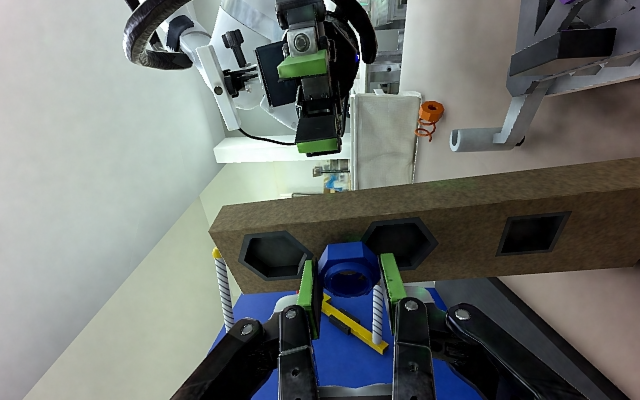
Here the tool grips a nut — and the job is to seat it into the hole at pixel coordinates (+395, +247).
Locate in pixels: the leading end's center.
[347, 262]
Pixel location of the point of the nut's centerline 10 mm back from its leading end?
[348, 275]
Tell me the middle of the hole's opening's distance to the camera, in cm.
17.5 cm
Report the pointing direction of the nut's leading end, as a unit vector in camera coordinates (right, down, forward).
[0.04, -0.57, 0.82]
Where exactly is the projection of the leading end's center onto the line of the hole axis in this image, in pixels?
[398, 260]
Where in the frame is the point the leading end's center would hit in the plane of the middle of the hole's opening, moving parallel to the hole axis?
[346, 249]
